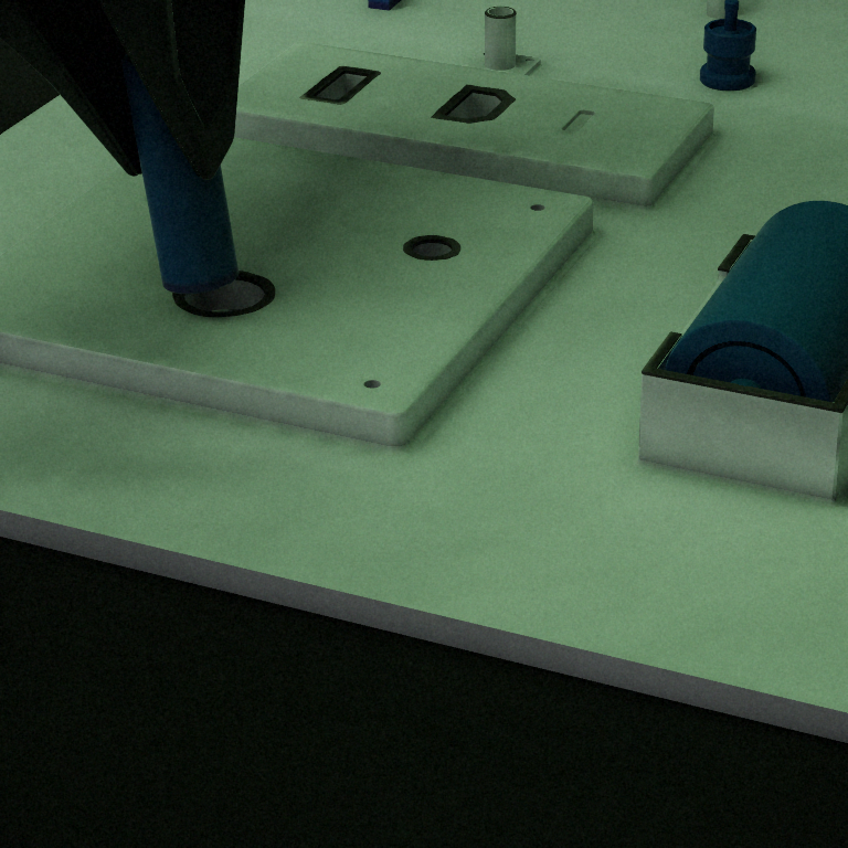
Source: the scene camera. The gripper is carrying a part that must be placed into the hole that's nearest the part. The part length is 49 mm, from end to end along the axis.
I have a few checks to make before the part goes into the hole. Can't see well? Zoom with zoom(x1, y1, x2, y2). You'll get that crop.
zoom(70, 110, 360, 400)
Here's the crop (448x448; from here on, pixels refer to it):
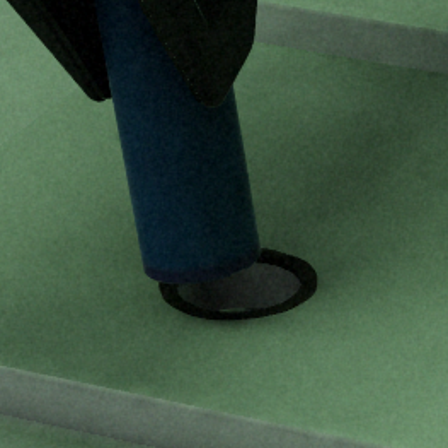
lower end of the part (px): [203, 263]
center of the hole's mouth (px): [239, 283]
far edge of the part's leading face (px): [203, 244]
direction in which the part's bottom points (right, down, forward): [0.13, 0.91, 0.40]
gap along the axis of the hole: 6 mm
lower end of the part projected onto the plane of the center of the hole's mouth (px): [205, 306]
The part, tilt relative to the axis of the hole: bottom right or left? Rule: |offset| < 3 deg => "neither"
right
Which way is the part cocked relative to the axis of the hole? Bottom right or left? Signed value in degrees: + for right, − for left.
+6
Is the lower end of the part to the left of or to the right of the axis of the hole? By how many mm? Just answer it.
5 mm left
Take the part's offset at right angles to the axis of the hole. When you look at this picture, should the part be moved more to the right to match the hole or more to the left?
right
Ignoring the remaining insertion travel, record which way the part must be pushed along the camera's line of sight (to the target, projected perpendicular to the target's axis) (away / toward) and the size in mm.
Away, 6 mm
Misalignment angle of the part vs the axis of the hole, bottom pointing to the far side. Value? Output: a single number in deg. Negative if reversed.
-7
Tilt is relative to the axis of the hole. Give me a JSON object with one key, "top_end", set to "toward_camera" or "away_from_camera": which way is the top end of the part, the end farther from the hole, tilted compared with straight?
{"top_end": "away_from_camera"}
